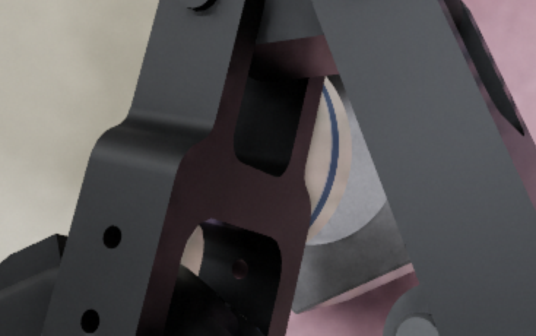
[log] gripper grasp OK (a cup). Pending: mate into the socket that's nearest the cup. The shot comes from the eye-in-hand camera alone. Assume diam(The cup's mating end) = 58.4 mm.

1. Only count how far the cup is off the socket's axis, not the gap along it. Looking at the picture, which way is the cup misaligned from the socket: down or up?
Down

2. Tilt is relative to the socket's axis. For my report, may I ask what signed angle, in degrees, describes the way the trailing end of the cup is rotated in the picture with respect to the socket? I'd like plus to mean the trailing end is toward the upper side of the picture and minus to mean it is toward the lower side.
+2°

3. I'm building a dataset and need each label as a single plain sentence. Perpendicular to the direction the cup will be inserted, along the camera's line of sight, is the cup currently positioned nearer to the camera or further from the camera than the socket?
It is positioned nearer to the camera.

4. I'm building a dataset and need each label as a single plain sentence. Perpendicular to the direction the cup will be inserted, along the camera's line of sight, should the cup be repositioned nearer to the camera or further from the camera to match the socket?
It should be repositioned further from the camera.
